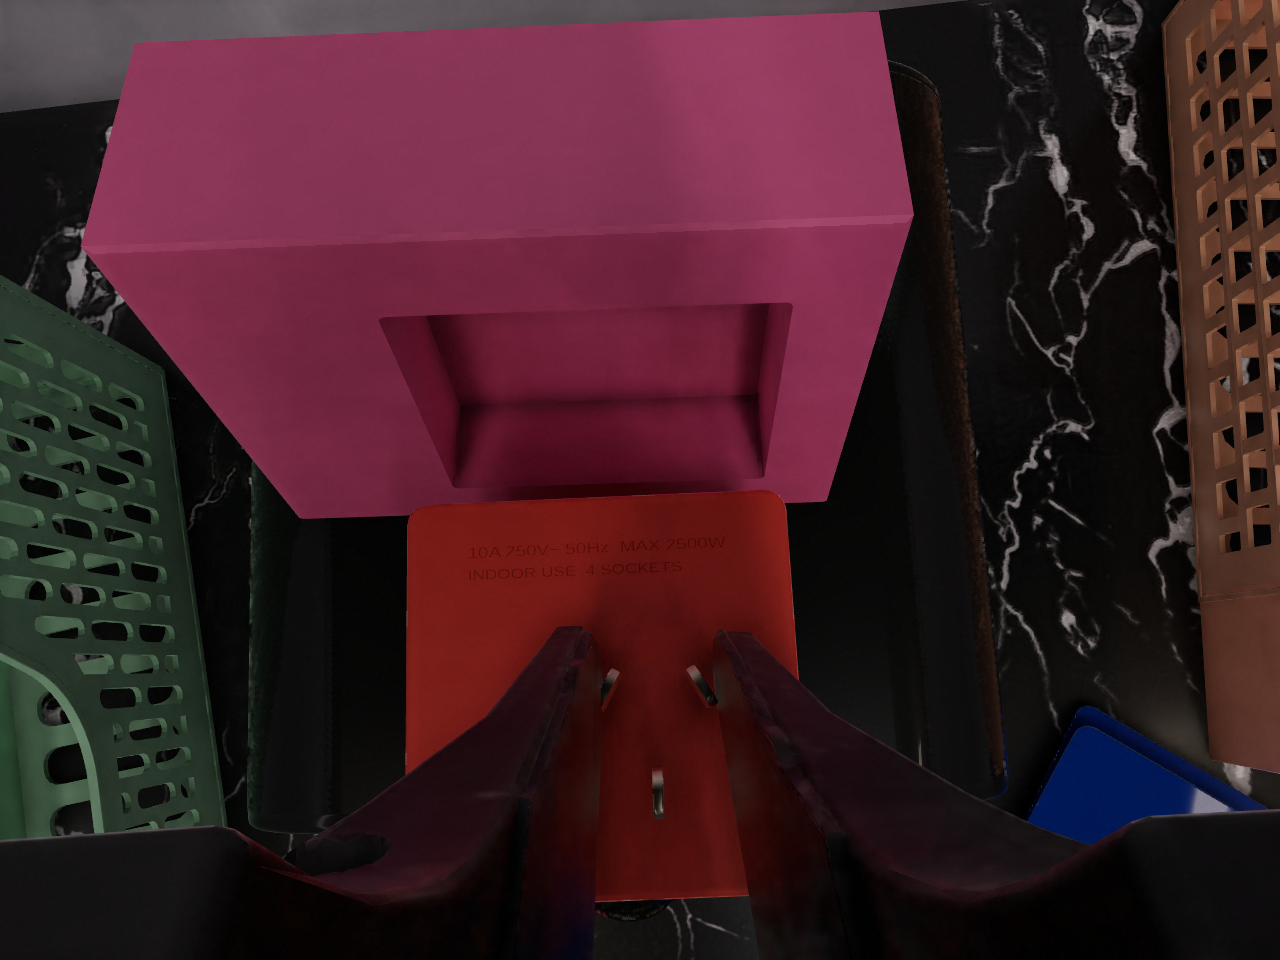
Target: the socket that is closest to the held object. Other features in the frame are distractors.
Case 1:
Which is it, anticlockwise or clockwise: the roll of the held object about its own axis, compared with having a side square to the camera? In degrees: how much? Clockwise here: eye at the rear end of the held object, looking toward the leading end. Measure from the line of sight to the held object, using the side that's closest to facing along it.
2° anticlockwise
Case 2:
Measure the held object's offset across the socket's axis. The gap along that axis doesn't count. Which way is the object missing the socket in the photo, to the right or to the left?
It's missing it to the right.
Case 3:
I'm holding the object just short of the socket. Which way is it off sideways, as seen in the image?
Right.
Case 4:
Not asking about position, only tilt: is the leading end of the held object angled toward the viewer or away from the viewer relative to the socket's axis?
Toward
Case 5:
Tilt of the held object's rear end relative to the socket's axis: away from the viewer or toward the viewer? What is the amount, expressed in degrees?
13° away
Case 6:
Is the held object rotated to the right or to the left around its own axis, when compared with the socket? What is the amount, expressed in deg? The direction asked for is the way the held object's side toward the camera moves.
1° right
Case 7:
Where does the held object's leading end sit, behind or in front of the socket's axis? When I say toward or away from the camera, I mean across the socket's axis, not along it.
Behind
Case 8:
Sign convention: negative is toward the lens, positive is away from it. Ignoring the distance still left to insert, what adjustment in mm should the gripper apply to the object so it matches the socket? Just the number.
-21
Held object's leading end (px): (604, 527)
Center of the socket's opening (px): (598, 409)
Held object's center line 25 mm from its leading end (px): (609, 664)
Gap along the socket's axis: 13 mm
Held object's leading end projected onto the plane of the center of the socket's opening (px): (604, 465)
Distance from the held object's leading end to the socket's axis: 21 mm
